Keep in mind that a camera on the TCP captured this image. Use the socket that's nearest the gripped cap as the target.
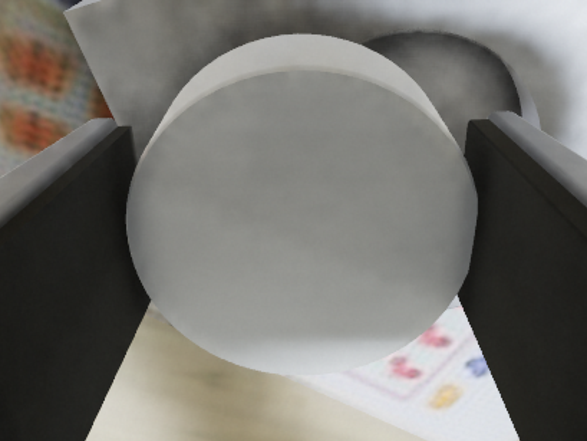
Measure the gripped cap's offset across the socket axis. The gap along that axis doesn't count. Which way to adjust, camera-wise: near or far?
Far.

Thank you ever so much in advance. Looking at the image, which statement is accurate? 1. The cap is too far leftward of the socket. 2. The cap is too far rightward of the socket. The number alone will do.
1

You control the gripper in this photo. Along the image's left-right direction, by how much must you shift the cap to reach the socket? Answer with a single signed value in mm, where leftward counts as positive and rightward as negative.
-19.4 mm
